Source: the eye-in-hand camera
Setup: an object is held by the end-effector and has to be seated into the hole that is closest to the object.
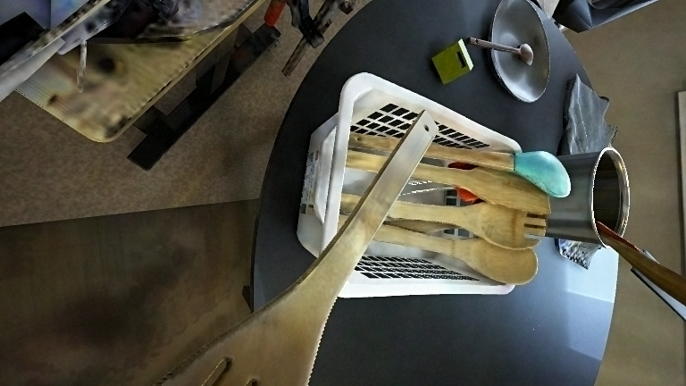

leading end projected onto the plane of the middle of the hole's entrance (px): (465, 64)
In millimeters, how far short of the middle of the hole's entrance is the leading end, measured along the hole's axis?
Hard to tell from nearly end-on: probably 199 to 248 mm. A look from the side would settle it.
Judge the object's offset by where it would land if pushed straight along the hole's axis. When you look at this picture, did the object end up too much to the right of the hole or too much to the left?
right
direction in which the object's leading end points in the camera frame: [0.50, -0.59, 0.63]
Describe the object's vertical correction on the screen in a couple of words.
Move it up
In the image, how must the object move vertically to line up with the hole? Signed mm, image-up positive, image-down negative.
+6.0 mm
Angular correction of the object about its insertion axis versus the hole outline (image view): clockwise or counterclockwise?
clockwise
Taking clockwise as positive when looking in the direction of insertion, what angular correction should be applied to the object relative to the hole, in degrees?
8°
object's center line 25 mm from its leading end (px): (421, 132)
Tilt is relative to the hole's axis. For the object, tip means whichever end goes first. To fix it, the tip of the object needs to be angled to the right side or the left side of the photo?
It needs to be angled to the left side.
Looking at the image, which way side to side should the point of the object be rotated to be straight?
Left
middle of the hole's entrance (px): (460, 59)
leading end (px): (430, 120)
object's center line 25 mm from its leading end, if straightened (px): (423, 131)
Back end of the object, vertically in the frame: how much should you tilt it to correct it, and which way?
4°, up
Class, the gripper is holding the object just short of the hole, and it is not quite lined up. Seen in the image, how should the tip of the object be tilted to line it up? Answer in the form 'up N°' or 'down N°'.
down 4°
